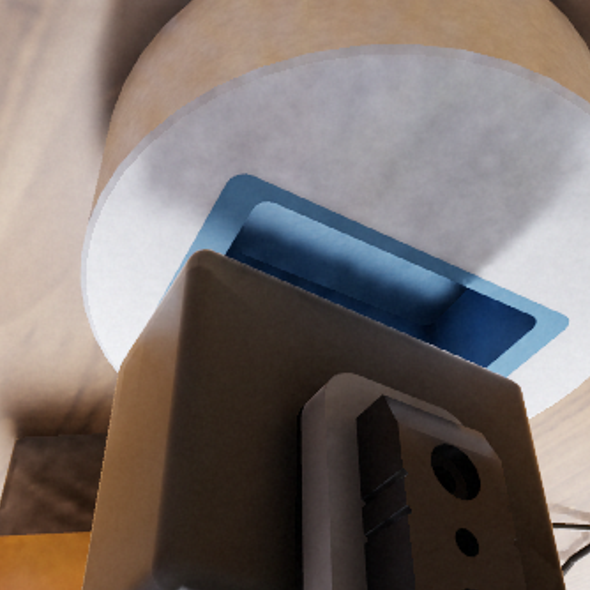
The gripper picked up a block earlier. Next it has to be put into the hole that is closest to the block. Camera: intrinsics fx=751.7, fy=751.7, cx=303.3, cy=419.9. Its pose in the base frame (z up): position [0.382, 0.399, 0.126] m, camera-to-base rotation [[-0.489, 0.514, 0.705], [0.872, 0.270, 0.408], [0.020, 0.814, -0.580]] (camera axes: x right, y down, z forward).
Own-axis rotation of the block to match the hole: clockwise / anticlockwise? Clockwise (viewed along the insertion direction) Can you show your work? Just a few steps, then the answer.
Across its leading end, its midline runs from (154, 305) to (463, 423)
Matched to the hole, that would run from (151, 309) to (467, 420)
So it's rolled about 2° clockwise
=> Anticlockwise
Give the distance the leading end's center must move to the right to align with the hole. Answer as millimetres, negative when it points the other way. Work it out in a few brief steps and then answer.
Leading end at (325, 370), hole at (365, 319)
Gap along the axis ≈ 21.0 mm
Pushed straight in, it lands at (320, 275)
Its miss has a component of 41.5 px to the left
Scale that way ≈ 5.66 px/mm
Offset = 41.5 / 5.66 = 7.3 mm
=> 7.3
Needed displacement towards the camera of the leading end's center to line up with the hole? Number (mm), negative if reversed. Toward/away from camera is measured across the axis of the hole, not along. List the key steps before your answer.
Leading end at (325, 370), hole at (365, 319)
Gap along the axis ≈ 21.0 mm
Pushed straight in, it lands at (320, 275)
Its miss has a component of 47.3 px nearer to the camera
Scale that way ≈ 4.01 px/mm
Offset = 47.3 / 4.01 = 11.8 mm
=> -11.8
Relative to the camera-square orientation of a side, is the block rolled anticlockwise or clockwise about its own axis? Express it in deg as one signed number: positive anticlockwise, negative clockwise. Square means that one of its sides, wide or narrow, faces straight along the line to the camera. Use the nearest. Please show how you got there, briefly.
Across its leading end, its midline runs from (154, 305) to (463, 423)
Square to the camera, that would run from (144, 376) to (508, 364)
So it's rolled about 34° clockwise
=> -34
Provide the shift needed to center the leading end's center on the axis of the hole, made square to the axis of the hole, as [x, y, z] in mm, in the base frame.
[5.5, 12.7, 0.0]
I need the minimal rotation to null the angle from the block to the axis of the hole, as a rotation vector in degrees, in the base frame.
[0, -1, 0]
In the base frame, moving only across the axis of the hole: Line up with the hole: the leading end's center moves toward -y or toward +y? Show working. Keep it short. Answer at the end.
Move to the right ≈ 7.3 mm, along [-0.57, 0.82, 0.00]
Move further from the camera ≈ 11.8 mm, along [0.82, 0.57, 0.00]
y: 7.3 × 0.82 + 11.8 × 0.57 = 12.7 mm
=> +y
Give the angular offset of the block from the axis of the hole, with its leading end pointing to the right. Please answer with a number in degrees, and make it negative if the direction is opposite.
1
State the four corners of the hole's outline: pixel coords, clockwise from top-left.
(260, 196), (542, 320), (441, 406), (185, 318)
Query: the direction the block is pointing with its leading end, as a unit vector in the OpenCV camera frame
[-0.01, -0.82, 0.57]
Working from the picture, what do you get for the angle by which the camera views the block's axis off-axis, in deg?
51°
